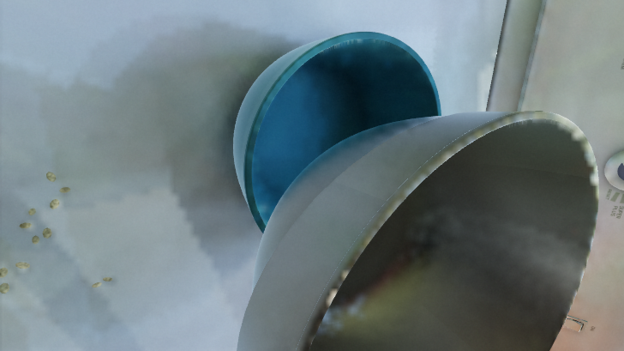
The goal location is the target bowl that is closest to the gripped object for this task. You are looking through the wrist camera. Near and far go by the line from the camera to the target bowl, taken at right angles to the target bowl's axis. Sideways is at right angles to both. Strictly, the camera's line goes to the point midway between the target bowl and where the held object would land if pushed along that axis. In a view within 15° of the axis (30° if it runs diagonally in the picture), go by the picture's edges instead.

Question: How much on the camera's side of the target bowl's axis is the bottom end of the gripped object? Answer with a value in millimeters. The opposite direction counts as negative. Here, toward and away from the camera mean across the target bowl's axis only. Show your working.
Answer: Leading end at [349, 231], target bowl at [359, 158]
Gap along the axis ≈ 31.0 mm
Pushed straight in, it lands at [311, 199]
Its miss has a component of 17.2 px nearer to the camera
Scale that way ≈ 1.55 px/mm
Offset = 17.2 / 1.55 = 11.1 mm
Final answer: +11.1
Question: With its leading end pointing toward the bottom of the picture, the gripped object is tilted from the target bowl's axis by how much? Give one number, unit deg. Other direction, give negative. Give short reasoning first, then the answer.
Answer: Leading end at [349, 231]
50 mm back along its center line: [449, 308]
If it were straight, that would be at [448, 315]
The difference has a component of 6.8 px toward the top of the picture
At about 3.49 px/mm, that's 6.8 / 3.49 = 1.9 mm
Its tail end leans asin(1.9 / 50) = 2° that way, so its leading end points toward the bottom of the picture
Final answer: +2
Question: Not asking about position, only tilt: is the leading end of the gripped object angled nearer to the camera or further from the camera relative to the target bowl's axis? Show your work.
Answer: Leading end at [349, 231]
50 mm back along its center line: [449, 308]
If it were straight, that would be at [448, 315]
The difference has a component of 3.1 px nearer to the camera
At about 1.58 px/mm, that's 3.1 / 1.58 = 2.0 mm
Its tail end leans asin(2.0 / 50) = 2° that way, so its leading end points further from the camera
Final answer: Further
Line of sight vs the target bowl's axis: 43°
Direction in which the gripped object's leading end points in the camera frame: [-0.52, -0.28, 0.80]
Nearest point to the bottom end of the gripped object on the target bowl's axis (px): [403, 181]
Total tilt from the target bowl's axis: 3°
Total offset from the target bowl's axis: 31.7 mm
